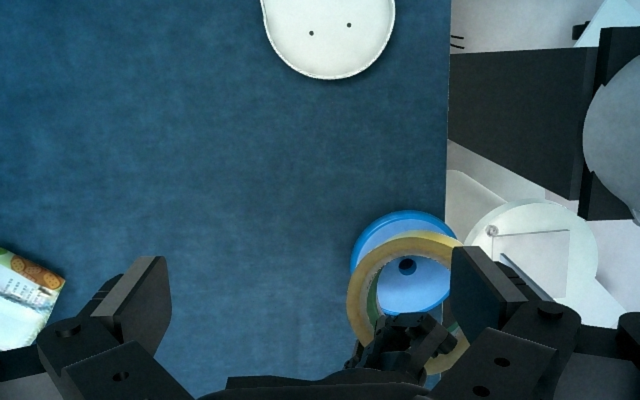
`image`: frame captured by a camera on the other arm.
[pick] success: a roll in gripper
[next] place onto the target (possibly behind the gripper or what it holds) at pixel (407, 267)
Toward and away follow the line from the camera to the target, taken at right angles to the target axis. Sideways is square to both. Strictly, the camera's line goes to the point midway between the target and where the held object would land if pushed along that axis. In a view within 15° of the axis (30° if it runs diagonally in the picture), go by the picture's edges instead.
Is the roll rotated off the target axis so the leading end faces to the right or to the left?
Right

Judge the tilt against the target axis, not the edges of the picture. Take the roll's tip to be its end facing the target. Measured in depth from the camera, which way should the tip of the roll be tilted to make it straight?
Toward the camera

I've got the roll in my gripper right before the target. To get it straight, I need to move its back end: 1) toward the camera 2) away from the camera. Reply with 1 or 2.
2

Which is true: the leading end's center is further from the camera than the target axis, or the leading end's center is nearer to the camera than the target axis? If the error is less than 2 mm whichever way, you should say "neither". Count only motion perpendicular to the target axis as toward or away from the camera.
neither
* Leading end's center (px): (420, 291)
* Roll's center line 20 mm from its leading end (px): (417, 296)
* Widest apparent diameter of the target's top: 109 px
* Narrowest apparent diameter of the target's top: 98 px
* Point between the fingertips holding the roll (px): (378, 338)
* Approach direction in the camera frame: [-0.05, -0.27, 0.96]
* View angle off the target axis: 27°
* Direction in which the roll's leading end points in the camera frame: [0.30, -0.03, 0.95]
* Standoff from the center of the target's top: 50.6 mm
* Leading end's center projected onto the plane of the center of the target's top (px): (407, 267)
